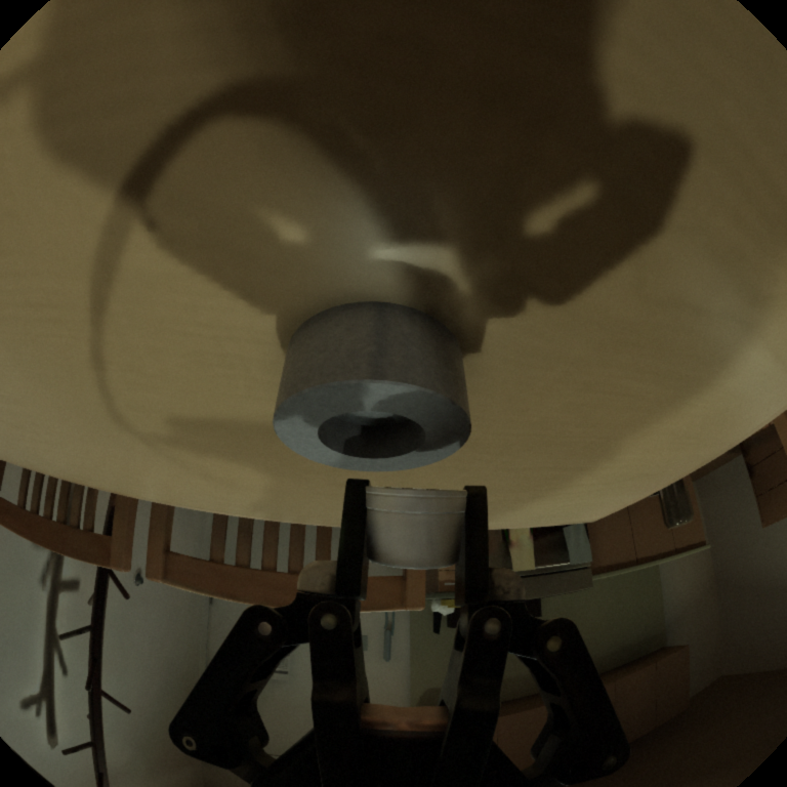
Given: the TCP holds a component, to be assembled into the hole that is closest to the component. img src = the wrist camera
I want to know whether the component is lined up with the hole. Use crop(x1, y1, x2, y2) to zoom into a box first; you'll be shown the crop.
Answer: crop(320, 370, 600, 650)
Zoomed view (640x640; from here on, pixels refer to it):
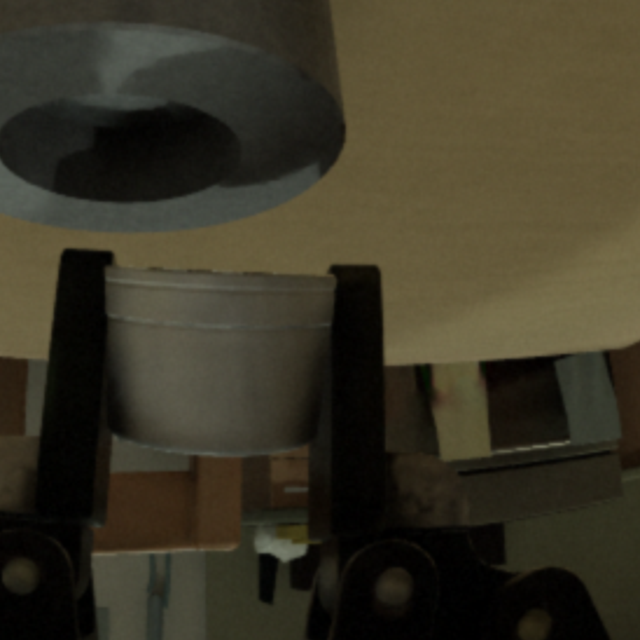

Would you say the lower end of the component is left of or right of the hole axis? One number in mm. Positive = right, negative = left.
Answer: 14.6

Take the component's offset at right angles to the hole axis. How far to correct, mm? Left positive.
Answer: 14.6 mm

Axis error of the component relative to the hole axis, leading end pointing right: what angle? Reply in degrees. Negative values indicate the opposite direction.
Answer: 3

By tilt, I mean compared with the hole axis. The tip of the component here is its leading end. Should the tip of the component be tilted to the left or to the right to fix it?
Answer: The tip should be tilted to the left.

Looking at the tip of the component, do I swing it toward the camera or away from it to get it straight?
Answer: Away
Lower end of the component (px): [220, 271]
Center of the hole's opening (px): [118, 155]
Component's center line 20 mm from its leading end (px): [213, 411]
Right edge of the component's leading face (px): [335, 275]
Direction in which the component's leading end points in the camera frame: [0.05, -0.97, 0.25]
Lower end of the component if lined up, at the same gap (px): [114, 266]
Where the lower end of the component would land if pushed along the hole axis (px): [217, 162]
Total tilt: 18°
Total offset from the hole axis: 14.8 mm
